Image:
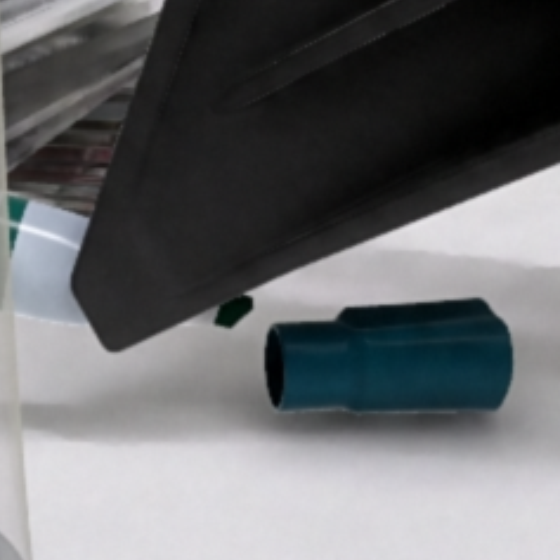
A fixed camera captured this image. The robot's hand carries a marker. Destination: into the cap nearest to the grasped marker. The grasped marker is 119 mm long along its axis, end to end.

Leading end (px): (250, 310)
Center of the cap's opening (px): (274, 368)
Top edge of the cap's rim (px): (272, 327)
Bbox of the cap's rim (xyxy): [265, 328, 283, 407]
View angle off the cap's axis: 77°
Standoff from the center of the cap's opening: 4 mm
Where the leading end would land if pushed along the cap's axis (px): (274, 309)
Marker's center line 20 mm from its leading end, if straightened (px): (118, 316)
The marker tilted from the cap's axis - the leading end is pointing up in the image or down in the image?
Down
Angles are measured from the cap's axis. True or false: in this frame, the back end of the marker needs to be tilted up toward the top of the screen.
False
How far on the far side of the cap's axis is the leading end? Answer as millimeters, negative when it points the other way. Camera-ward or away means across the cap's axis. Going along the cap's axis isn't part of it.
-2
